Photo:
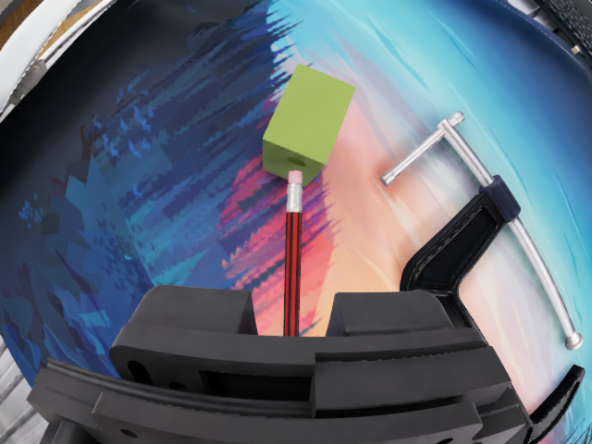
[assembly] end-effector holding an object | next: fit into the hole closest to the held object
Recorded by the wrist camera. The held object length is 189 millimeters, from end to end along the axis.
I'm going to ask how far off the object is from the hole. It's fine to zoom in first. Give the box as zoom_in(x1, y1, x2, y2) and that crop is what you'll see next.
zoom_in(220, 120, 330, 230)
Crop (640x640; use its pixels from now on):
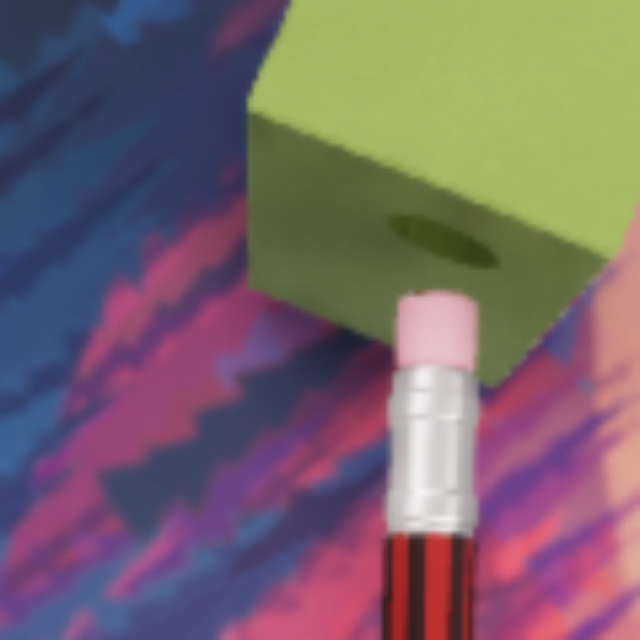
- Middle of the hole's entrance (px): [442, 241]
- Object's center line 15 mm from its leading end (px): [432, 460]
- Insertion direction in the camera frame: [0.37, -0.93, 0.07]
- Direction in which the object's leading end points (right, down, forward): [0.03, -1.00, 0.07]
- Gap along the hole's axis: 6.9 mm
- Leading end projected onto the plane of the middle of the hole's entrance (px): [464, 232]
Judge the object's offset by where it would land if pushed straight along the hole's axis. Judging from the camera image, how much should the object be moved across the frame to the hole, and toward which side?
1.6 mm toward the left
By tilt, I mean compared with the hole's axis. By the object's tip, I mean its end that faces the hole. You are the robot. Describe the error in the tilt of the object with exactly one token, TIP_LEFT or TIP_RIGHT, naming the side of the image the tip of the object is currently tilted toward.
TIP_LEFT
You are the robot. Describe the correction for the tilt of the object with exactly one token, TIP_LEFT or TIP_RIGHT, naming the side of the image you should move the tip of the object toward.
TIP_RIGHT
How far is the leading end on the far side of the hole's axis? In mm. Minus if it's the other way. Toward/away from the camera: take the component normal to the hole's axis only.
-6.1
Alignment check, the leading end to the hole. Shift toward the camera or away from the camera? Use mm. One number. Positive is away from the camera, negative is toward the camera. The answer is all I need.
6.1
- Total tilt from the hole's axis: 20°
